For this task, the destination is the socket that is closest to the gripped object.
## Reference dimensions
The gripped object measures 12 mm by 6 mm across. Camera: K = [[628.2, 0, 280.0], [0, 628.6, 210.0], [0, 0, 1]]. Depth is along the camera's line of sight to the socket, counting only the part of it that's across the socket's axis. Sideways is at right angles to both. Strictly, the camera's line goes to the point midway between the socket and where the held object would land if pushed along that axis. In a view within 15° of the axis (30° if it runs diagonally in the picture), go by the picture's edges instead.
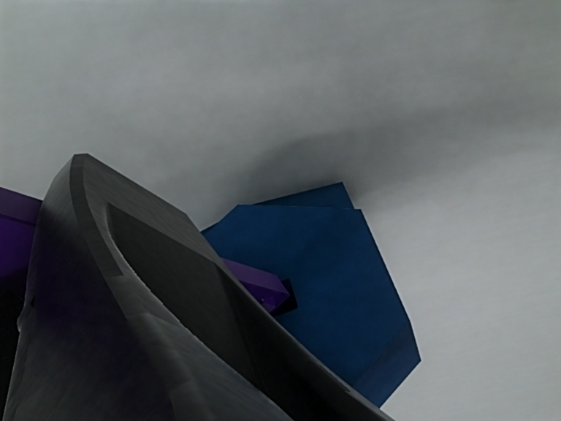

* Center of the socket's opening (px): [263, 304]
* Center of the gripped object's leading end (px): [263, 304]
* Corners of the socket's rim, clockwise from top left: [229, 300], [289, 278], [298, 308], [235, 331]
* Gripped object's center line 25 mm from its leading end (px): [189, 286]
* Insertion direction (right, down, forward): [0.29, 0.62, 0.73]
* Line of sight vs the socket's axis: 36.4°
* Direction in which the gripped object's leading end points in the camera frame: [0.50, 0.25, 0.83]
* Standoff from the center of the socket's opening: 4 mm
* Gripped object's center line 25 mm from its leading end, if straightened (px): [220, 232]
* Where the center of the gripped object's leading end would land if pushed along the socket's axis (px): [268, 312]
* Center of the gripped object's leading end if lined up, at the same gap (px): [257, 295]
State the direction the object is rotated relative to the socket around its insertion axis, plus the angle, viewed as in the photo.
counterclockwise, 14.1°
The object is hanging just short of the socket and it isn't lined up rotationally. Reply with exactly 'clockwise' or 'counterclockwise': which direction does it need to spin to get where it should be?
clockwise
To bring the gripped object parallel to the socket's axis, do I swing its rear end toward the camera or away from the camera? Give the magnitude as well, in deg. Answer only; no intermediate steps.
Away, 12.3°
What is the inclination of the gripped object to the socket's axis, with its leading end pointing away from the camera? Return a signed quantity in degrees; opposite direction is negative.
12.3
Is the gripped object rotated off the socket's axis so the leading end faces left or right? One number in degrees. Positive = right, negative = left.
22.5
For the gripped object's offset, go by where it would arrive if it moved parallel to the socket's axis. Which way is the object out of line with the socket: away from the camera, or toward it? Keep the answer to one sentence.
It is out of line toward the camera.
